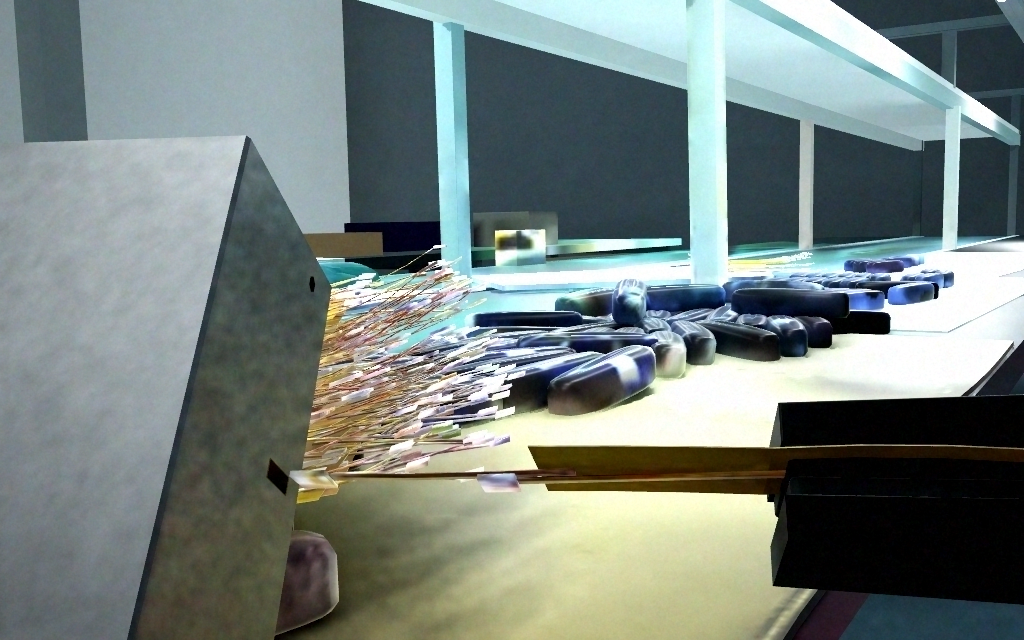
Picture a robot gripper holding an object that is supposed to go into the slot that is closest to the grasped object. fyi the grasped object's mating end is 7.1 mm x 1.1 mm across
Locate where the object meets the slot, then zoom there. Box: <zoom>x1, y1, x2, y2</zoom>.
<zoom>250, 360, 530, 640</zoom>
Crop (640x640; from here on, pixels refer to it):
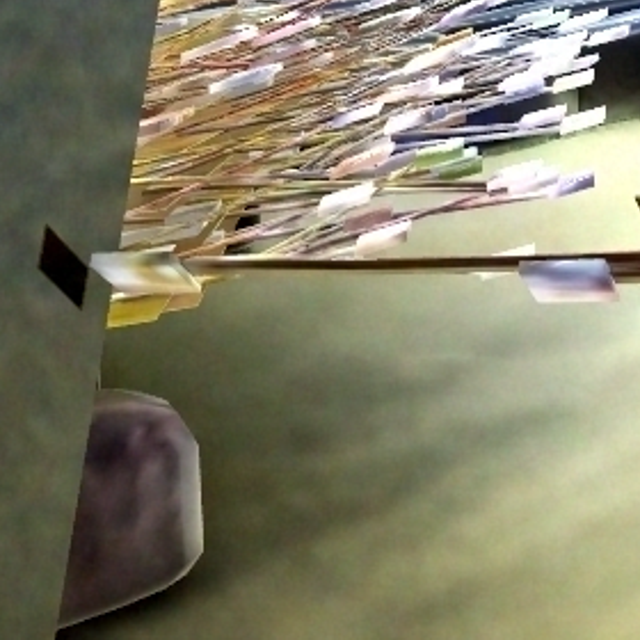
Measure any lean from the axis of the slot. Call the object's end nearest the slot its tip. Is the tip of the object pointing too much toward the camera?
No
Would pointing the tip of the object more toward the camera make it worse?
No
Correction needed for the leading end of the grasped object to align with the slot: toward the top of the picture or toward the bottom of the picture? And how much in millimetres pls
0 mm
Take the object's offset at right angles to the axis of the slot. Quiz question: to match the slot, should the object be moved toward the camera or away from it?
Toward it
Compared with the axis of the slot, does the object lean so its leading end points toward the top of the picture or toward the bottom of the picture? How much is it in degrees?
1° down
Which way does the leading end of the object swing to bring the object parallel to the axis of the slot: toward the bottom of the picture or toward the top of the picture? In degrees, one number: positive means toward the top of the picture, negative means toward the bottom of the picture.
1
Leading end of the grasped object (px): [107, 273]
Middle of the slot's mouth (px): [64, 268]
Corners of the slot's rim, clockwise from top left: [47, 226], [87, 268], [80, 308], [39, 268]
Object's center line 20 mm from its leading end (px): [363, 272]
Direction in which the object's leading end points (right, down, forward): [-0.98, 0.04, 0.19]
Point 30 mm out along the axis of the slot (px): [461, 273]
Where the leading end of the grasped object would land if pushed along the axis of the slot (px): [73, 273]
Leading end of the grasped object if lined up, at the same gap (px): [98, 268]
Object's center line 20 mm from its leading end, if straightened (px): [368, 277]
